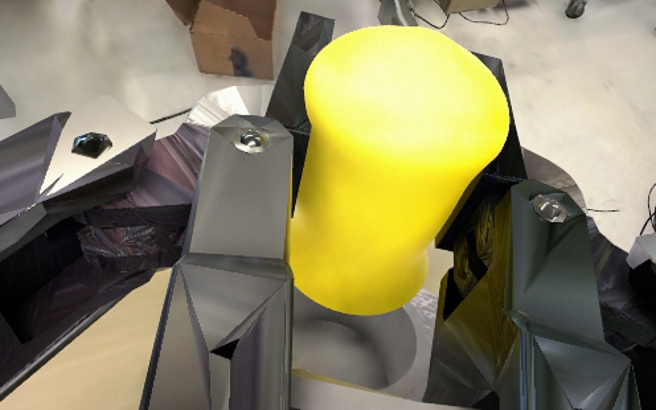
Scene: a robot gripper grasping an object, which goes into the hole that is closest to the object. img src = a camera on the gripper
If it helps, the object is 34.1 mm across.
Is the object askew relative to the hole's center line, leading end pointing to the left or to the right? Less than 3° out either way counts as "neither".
neither

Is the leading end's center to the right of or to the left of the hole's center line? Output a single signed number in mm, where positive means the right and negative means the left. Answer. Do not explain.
-6

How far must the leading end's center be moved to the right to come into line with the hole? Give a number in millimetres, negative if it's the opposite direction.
6

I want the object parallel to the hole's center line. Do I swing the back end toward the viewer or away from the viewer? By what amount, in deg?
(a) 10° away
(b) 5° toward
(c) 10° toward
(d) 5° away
a
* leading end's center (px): [352, 246]
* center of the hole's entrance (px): [349, 324]
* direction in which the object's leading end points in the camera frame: [-0.18, 0.67, 0.72]
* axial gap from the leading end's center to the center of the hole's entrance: 24 mm
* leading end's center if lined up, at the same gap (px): [380, 257]
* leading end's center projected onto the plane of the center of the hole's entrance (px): [325, 314]
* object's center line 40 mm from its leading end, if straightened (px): [418, 78]
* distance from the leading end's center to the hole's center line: 6 mm
